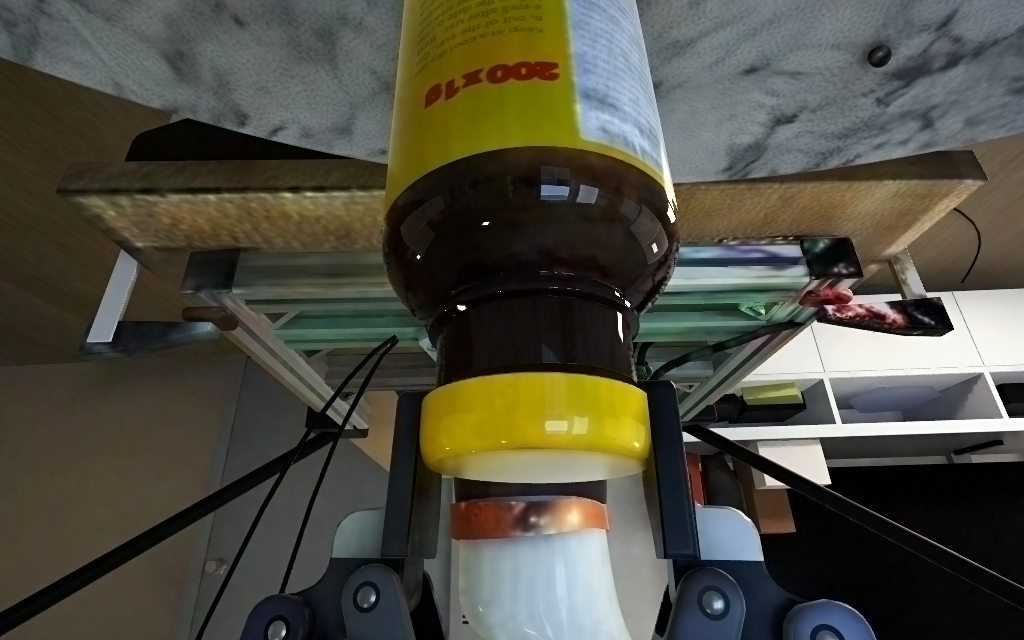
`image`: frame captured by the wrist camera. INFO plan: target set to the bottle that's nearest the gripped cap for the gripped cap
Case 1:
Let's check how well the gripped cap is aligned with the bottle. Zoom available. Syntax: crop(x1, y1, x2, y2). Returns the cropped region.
crop(390, 190, 810, 610)
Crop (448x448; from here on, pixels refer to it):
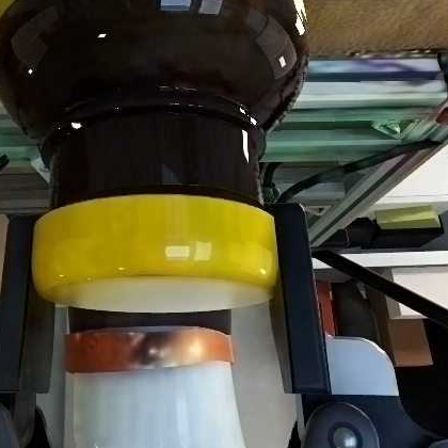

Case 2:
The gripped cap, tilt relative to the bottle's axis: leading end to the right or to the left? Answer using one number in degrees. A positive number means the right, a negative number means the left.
2

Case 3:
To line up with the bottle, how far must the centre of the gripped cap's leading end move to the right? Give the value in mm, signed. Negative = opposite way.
0.1

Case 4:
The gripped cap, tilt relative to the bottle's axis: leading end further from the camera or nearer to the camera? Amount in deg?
0°

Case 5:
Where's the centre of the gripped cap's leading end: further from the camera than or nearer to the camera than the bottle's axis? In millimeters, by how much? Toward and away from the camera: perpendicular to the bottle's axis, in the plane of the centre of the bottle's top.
Further, 3.9 mm

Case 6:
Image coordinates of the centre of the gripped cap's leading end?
[155, 232]

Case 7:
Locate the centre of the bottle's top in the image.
[155, 222]

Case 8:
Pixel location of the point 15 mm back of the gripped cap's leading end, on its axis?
[156, 298]

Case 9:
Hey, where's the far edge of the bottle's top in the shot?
[156, 248]

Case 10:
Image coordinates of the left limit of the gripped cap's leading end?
[36, 233]

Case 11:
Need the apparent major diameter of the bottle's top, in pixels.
216 px

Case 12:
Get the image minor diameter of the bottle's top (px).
62 px

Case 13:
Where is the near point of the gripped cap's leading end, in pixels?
[153, 193]

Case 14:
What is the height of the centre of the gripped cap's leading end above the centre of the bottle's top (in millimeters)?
1.2 mm

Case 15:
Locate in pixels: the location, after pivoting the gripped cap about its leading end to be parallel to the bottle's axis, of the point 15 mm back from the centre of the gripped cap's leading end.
[158, 298]

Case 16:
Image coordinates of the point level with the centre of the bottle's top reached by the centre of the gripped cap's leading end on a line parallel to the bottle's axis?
[155, 227]
